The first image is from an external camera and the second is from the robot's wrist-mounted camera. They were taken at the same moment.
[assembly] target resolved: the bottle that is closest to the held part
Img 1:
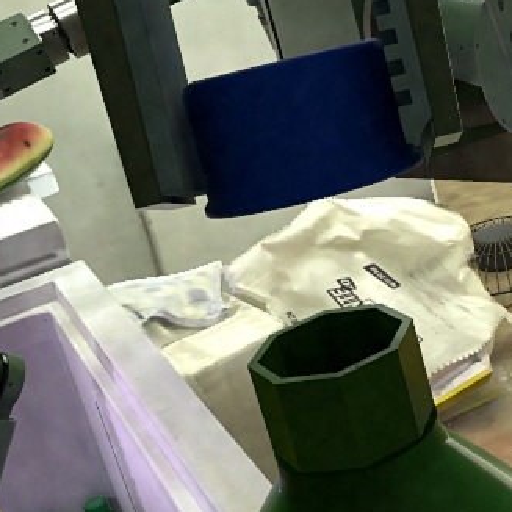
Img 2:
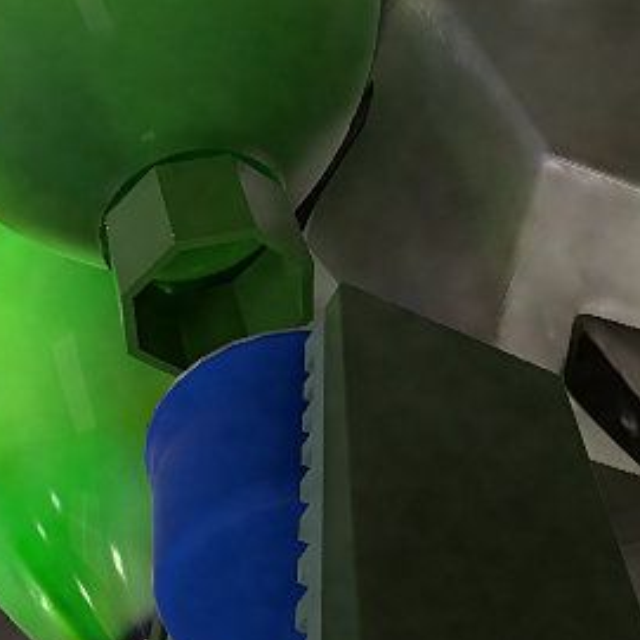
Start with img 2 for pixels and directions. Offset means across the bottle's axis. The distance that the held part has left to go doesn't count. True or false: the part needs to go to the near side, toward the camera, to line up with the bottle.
False
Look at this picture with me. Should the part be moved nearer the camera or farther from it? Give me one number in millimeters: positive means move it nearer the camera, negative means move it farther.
-2.3 mm
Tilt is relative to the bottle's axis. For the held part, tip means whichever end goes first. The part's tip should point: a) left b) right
a
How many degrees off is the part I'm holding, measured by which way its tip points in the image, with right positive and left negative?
8°
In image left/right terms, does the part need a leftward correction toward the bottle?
Yes
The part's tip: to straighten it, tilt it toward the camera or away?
Toward, by 6°.
